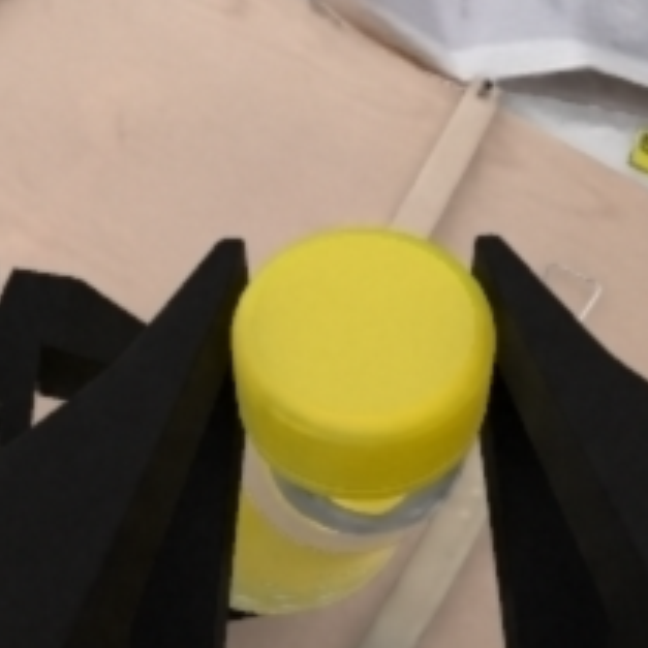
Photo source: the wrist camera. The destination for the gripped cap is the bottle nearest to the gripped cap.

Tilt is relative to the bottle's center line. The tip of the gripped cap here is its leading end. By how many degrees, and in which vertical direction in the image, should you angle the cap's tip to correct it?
16° up
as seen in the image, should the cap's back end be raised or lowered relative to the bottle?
it should be lowered.
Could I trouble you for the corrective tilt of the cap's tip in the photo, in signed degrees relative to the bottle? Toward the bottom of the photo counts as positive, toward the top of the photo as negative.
-16°
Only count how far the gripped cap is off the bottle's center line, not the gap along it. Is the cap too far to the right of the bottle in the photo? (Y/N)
N
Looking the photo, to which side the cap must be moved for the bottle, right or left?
Right
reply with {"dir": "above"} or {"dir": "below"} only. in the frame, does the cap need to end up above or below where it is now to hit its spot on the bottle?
{"dir": "below"}
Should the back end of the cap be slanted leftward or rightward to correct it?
It should be slanted rightward.
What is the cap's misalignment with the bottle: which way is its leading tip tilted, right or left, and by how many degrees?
Right, 12 degrees
